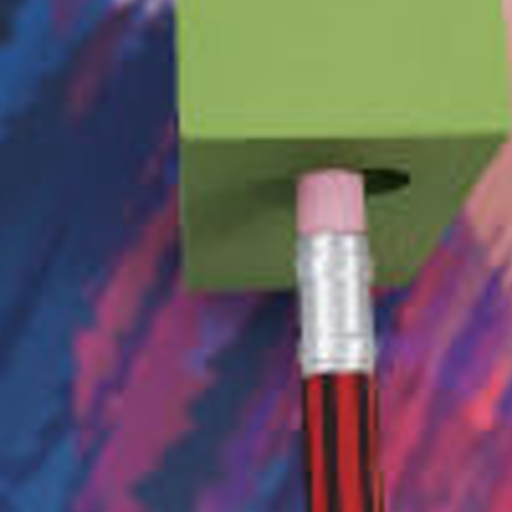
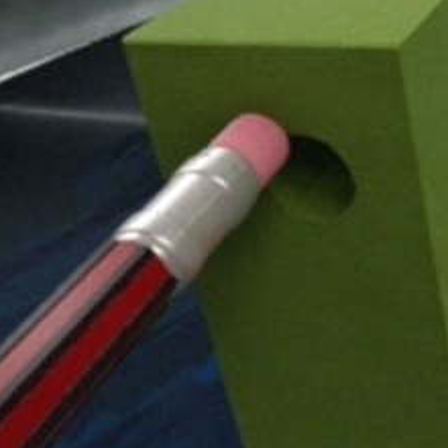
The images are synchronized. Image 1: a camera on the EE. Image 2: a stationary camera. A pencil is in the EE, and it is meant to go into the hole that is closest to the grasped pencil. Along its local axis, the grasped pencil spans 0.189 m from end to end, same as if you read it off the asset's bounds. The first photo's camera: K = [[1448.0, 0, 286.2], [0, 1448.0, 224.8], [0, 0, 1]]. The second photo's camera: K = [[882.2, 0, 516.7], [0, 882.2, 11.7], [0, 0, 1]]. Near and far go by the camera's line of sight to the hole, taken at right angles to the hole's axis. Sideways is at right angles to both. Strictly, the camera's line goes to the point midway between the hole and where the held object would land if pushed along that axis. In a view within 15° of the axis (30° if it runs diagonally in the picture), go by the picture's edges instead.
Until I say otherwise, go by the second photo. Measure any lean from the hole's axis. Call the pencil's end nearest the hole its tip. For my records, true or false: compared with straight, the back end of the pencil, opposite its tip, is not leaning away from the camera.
False
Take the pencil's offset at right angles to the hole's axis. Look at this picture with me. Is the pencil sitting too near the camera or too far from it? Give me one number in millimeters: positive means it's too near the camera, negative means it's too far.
+0.9 mm
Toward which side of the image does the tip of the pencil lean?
Left
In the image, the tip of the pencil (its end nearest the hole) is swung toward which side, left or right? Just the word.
left
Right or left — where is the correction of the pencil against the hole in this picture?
Right
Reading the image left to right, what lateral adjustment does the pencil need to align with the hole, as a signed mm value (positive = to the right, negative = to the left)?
+6.9 mm
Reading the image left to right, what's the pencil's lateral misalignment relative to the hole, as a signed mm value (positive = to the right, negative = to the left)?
-6.9 mm
